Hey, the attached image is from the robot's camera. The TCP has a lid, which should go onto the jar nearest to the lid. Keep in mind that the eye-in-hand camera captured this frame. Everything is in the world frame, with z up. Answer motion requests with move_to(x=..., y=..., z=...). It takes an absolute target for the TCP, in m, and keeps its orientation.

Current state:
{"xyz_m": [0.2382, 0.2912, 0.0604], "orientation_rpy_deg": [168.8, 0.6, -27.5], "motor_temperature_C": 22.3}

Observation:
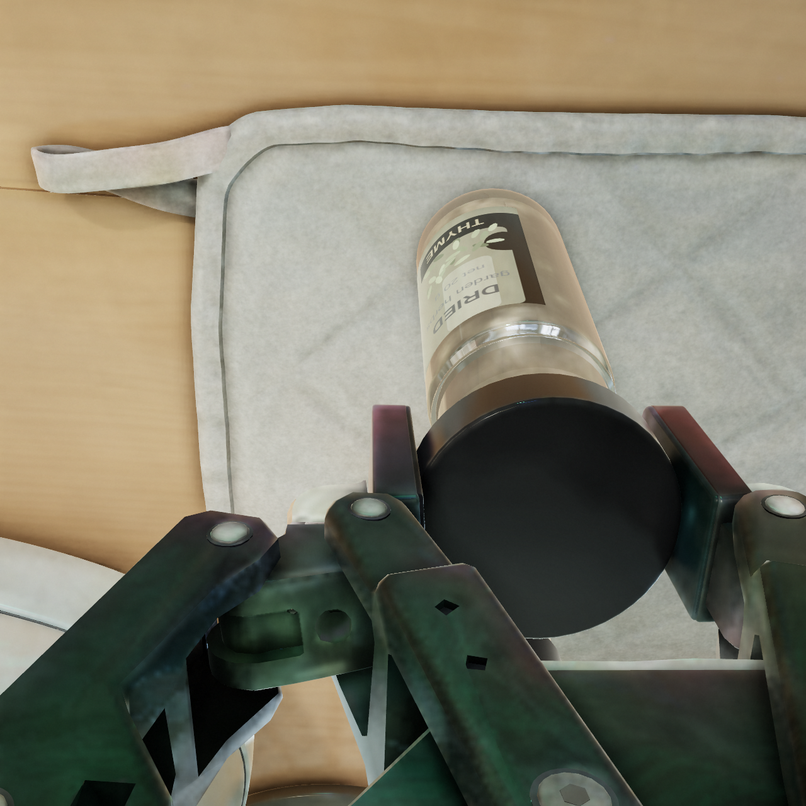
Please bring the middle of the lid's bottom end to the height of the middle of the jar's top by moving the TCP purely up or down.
move_to(x=0.2382, y=0.2912, z=0.0320)

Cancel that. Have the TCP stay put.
move_to(x=0.2382, y=0.2912, z=0.0604)
